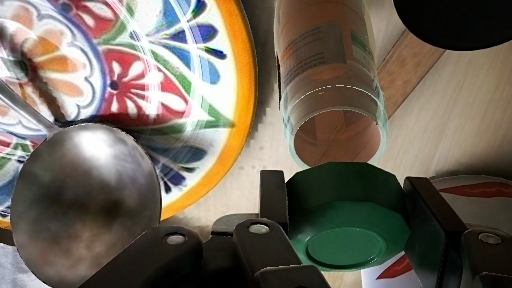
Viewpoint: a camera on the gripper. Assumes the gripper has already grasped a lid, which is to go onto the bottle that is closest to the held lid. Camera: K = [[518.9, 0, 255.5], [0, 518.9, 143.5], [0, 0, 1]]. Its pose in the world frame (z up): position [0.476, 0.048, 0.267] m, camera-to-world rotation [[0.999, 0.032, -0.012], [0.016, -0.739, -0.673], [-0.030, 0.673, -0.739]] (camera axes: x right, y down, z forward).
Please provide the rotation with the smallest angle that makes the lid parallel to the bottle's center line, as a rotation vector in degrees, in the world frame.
[-5, -1, 0]
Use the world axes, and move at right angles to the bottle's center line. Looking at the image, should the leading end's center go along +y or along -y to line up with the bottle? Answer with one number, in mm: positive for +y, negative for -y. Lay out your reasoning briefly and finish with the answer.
Move right ≈ 1.7 mm, along [0.98, 0.20, 0.00]
Move to the far side ≈ -1.6 mm, along [0.20, -0.98, 0.00]
y: 1.7 × 0.2 + -1.6 × -0.98 = 1.9 mm
So: 1.9
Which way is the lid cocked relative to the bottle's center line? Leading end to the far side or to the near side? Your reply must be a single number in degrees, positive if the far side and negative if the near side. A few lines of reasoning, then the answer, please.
If it were straight, the lid would be seen about 49° from end-on
It's seen about 54° from end-on
Its back end leans 54 - 49 = 5° to the far side, so its leading end points to the near side
So: -5
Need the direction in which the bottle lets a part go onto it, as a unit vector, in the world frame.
[0.00, 0.00, -1.00]
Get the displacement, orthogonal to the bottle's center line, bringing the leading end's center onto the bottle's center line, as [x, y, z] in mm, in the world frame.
[1.4, 2.0, 0.0]
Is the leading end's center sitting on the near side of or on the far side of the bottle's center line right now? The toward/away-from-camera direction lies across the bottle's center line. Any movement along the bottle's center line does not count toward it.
far side
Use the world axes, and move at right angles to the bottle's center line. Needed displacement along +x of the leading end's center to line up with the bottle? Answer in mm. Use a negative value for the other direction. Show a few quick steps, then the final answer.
Move right ≈ 1.7 mm, along [0.98, 0.20, 0.00]
Move to the far side ≈ -1.6 mm, along [0.20, -0.98, 0.00]
x: 1.7 × 0.98 + -1.6 × 0.2 = 1.3 mm
So: 1.3
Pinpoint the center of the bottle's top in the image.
[337, 144]
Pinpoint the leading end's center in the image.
[339, 201]
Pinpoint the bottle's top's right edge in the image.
[388, 138]
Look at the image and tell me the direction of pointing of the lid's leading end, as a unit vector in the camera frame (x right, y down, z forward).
[0.02, -0.74, 0.67]
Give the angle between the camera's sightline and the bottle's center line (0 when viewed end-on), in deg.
43°
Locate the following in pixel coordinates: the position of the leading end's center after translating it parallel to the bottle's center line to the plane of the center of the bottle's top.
[332, 148]
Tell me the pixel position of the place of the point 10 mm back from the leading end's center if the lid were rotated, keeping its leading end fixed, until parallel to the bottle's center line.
[341, 226]
